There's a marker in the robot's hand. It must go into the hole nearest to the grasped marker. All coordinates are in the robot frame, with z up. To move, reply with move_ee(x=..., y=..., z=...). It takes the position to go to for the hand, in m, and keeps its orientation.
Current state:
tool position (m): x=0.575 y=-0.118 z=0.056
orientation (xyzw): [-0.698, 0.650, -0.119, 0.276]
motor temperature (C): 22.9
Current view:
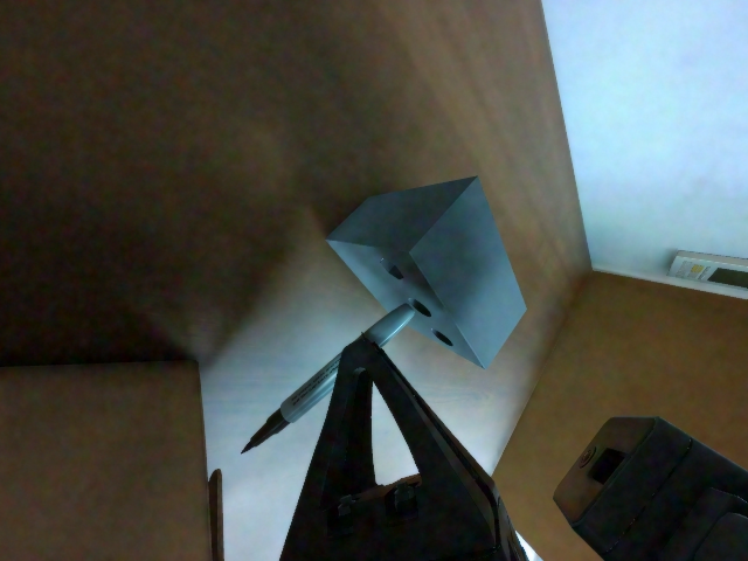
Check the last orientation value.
[-0.698, 0.650, -0.119, 0.276]

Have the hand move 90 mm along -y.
move_ee(x=0.575, y=-0.208, z=0.056)
